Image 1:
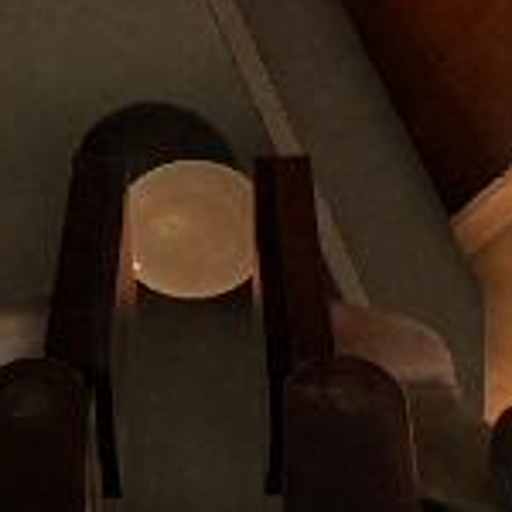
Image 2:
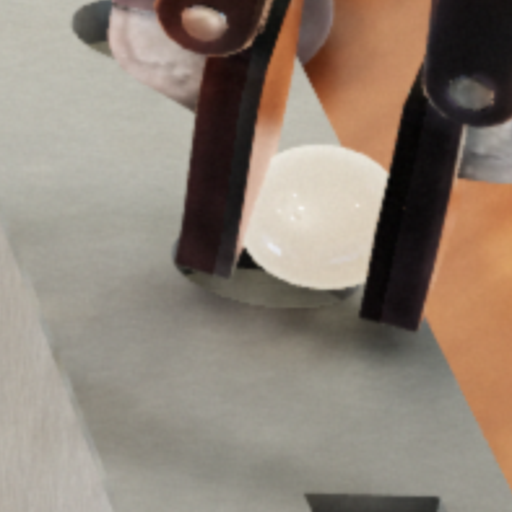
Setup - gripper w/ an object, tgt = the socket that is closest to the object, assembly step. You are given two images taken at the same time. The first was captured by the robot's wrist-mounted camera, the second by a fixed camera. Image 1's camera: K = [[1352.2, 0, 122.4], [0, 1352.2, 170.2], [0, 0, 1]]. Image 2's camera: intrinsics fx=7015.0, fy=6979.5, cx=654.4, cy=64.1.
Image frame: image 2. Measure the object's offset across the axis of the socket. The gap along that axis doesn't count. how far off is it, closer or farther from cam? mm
closer, 2.6 mm
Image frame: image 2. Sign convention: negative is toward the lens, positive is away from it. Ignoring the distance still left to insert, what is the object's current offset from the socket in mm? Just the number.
-2.6
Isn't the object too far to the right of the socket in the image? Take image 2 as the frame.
Yes
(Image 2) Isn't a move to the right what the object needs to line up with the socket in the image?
No
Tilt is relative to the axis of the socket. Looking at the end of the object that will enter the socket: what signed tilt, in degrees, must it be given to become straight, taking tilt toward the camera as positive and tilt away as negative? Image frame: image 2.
21.3°
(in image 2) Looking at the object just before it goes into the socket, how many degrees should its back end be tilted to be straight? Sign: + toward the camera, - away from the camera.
-21.3°
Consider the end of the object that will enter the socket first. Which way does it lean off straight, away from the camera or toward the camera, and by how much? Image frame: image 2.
Away from the camera, 21.3°
